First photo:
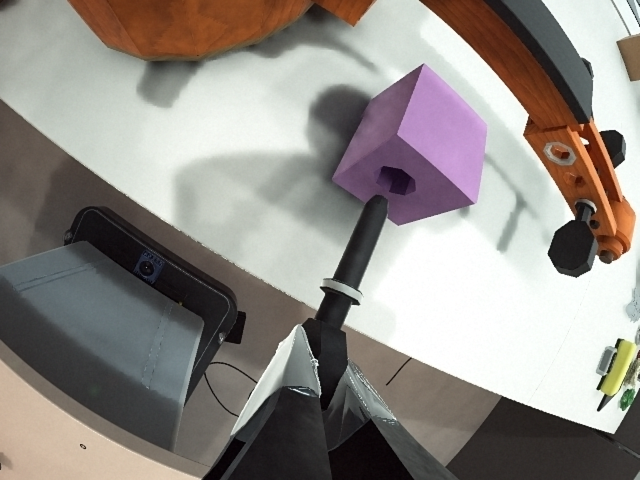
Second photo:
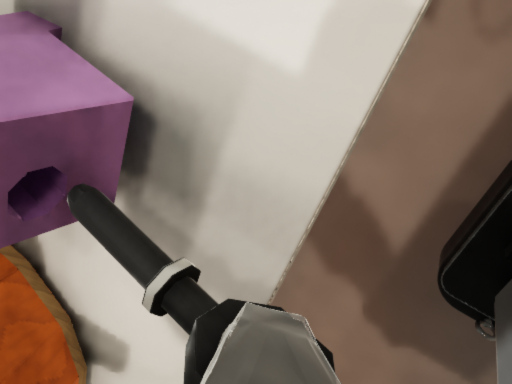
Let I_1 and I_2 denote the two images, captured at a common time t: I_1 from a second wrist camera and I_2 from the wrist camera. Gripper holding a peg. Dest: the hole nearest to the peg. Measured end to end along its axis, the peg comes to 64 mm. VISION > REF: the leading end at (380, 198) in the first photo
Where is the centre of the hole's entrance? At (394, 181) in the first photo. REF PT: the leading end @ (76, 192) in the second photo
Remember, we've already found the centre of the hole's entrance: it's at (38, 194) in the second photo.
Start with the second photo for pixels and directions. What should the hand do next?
Move the peg 5.6 mm to the left and 2.9 mm toward the viewer. Then push it straight in.
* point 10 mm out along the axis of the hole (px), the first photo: (384, 209)
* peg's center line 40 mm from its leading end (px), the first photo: (327, 324)
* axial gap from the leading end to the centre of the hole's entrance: 3.8 mm
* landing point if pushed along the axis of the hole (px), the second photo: (66, 182)
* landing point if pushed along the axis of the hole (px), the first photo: (384, 189)
